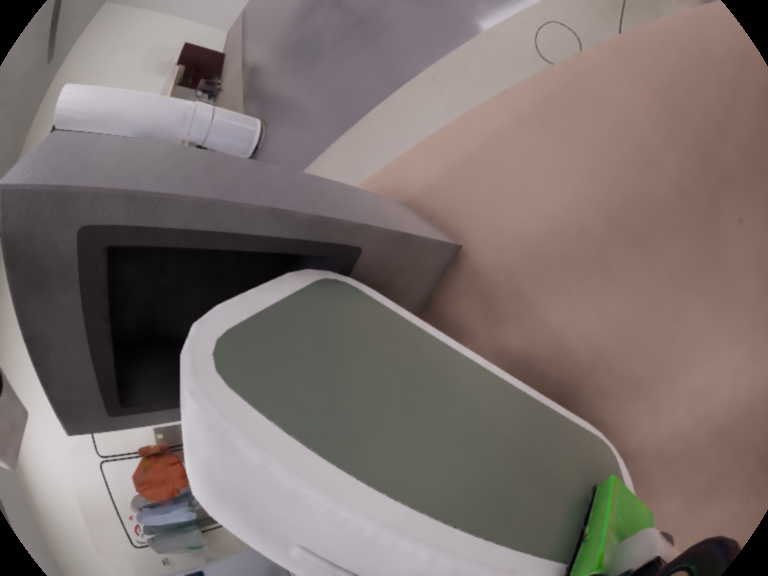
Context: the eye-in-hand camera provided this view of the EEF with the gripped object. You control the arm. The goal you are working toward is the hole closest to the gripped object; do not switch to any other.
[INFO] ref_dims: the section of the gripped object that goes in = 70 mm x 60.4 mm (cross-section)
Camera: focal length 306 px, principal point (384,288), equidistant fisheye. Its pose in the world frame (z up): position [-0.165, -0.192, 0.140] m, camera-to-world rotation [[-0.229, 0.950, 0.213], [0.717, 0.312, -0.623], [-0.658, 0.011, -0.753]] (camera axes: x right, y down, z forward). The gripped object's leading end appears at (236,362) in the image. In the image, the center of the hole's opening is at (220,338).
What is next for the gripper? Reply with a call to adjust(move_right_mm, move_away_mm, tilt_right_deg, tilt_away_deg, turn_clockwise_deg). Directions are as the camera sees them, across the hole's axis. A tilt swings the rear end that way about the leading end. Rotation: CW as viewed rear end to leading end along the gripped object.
adjust(-1.7, -2.1, -25, -11, 0)
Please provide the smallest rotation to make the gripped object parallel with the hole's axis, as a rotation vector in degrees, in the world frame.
[25, -9, -1]
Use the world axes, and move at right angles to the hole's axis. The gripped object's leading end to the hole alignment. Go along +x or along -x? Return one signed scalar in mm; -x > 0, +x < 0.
1.2
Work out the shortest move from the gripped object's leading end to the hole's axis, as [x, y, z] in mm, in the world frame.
[-1.2, 0.4, 2.4]
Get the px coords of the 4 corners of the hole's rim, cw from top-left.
(99,244), (345,257), (289,380), (120,408)
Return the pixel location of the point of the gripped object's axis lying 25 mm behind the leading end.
(300,412)
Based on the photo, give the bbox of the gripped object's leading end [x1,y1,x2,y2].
[187, 264, 301, 447]
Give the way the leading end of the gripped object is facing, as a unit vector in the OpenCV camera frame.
[-0.84, -0.53, 0.12]
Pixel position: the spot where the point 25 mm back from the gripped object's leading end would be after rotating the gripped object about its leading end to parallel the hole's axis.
(270,431)
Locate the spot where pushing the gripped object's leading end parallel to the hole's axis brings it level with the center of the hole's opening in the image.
(226,340)
